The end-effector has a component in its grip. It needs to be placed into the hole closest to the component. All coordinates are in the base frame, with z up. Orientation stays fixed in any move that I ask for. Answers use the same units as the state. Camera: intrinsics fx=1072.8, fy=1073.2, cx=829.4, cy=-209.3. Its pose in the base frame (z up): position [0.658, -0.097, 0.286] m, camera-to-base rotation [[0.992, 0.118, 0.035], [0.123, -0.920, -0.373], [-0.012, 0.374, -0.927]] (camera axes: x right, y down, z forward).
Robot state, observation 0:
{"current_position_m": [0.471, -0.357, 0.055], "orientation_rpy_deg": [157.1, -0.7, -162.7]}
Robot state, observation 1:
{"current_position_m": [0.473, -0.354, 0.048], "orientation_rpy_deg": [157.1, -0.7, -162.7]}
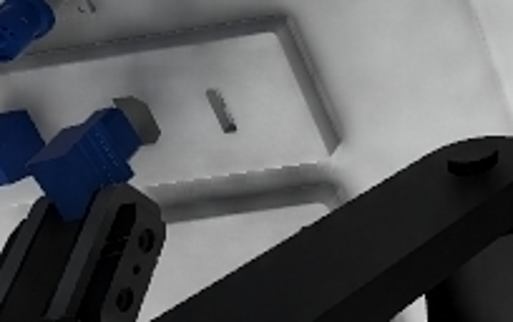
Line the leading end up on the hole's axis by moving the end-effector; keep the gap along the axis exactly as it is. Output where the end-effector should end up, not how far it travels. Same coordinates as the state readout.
[0.473, -0.358, 0.048]
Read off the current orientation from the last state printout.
[157.1, -0.7, -162.7]
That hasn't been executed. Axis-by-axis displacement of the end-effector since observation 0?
[0.002, 0.003, -0.007]
